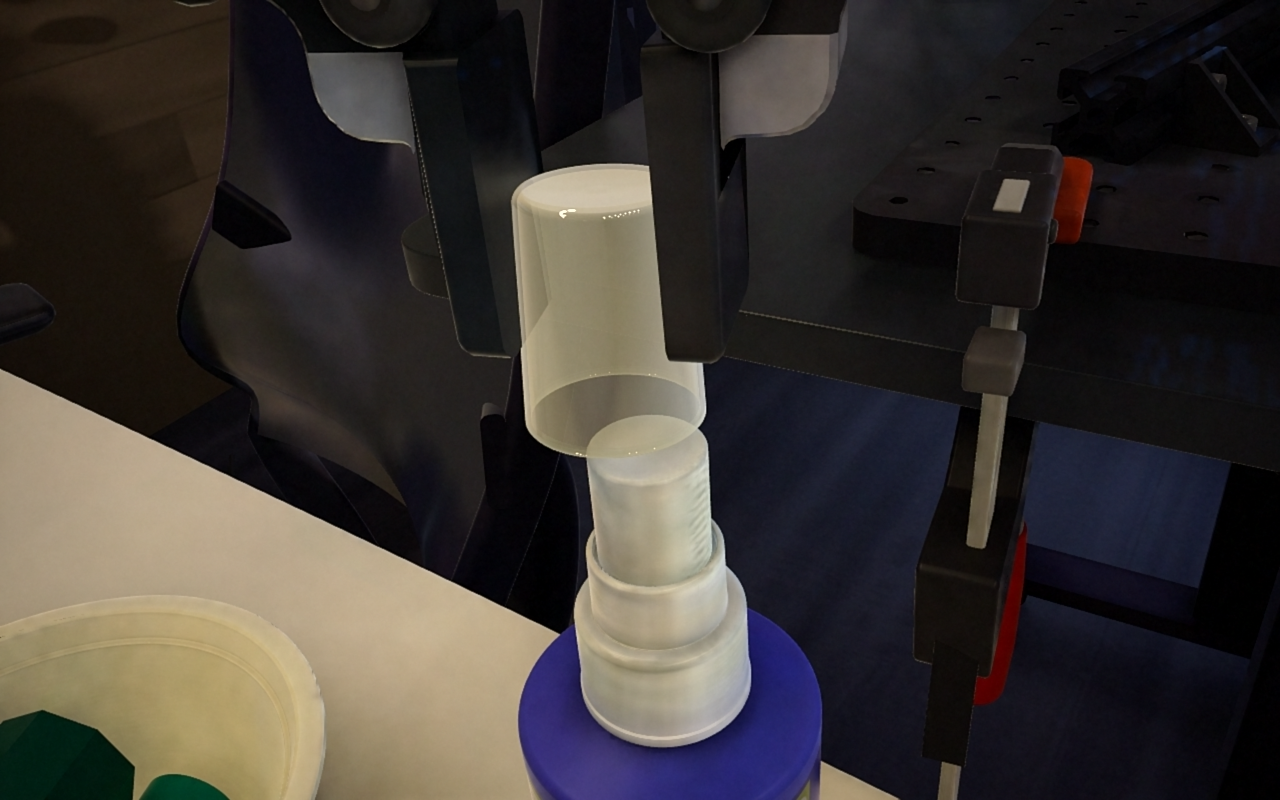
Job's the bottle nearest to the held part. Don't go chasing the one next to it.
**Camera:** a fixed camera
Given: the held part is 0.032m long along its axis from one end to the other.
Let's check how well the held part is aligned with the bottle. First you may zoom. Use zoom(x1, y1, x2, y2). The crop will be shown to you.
zoom(410, 150, 870, 610)
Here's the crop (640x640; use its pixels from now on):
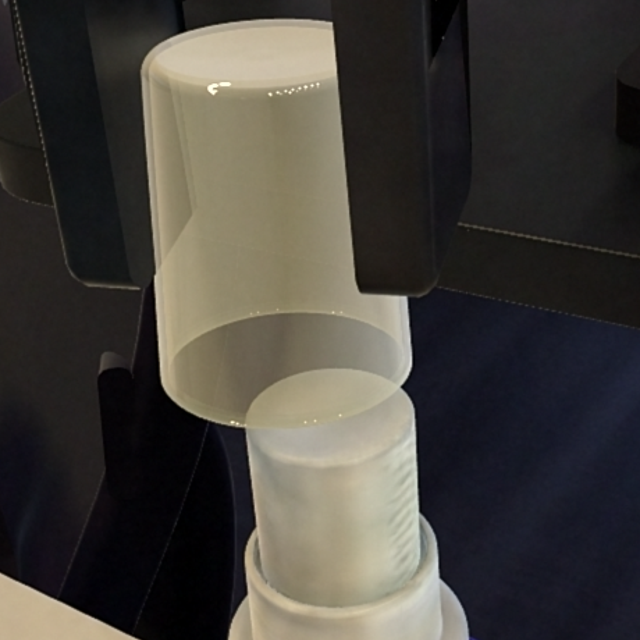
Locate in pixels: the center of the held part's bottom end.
(286, 365)
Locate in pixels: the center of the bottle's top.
(329, 411)
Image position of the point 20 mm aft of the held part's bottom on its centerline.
(272, 172)
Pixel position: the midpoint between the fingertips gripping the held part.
(277, 232)
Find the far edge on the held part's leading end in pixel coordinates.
(281, 310)
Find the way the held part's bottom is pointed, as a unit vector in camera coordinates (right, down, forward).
[0.05, 0.88, 0.46]
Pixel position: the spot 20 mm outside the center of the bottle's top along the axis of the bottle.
(312, 237)
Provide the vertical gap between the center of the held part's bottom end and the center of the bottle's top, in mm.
7
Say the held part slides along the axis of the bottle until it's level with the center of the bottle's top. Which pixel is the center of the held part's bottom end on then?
(293, 424)
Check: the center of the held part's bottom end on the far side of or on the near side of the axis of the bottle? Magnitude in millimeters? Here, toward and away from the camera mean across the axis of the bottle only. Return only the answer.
2 mm to the near side
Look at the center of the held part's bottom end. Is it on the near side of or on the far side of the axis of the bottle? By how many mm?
2 mm to the near side
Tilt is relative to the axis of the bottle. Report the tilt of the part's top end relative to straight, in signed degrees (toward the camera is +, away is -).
-5°
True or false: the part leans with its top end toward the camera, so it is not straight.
False
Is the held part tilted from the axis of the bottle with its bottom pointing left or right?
left
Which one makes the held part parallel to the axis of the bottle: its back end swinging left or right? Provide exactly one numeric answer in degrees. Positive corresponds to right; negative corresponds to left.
-2
